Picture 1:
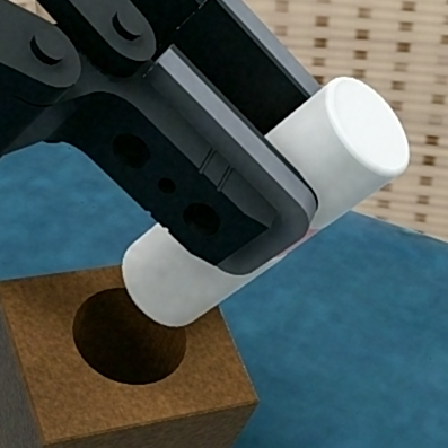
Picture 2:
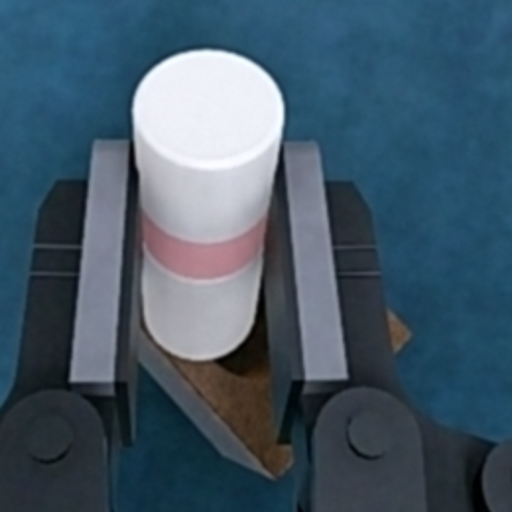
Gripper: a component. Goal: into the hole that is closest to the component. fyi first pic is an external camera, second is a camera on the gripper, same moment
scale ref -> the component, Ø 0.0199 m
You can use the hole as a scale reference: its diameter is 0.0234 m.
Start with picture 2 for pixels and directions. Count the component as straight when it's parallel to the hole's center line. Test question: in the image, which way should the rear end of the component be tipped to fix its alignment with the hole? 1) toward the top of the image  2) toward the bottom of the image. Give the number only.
2

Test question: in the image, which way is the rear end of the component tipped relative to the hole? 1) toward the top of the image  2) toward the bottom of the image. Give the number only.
1

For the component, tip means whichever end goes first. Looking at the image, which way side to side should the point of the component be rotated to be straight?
Left

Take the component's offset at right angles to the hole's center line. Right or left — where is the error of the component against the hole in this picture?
Left

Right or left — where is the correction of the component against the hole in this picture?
Right

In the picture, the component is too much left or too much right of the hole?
Too much left
